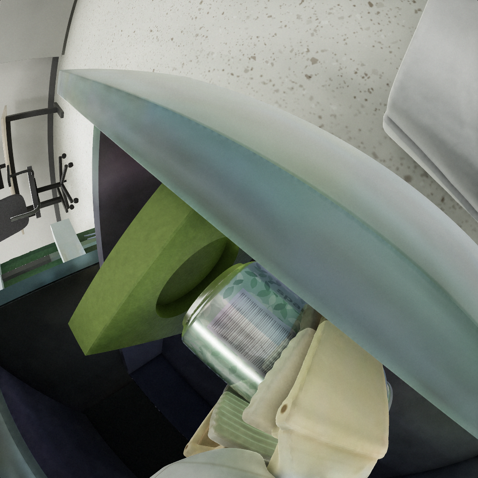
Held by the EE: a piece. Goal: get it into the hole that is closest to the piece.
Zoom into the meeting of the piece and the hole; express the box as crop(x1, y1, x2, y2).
crop(100, 150, 300, 350)
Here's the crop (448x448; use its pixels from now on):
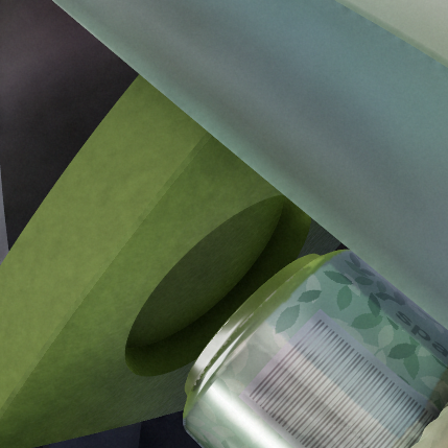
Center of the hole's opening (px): x=225, y=291
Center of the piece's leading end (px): x=252, y=325
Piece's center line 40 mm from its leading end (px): x=366, y=425
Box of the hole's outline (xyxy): [124, 194, 310, 376]
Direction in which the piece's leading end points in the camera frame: [-0.74, -0.61, 0.27]
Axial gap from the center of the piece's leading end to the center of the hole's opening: 11.9 mm
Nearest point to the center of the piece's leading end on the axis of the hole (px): x=254, y=321
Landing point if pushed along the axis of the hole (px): x=223, y=295

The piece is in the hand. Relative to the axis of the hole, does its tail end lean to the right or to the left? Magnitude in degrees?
Right, 2°

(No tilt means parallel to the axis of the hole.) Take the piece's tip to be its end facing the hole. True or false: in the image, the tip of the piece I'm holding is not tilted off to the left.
False
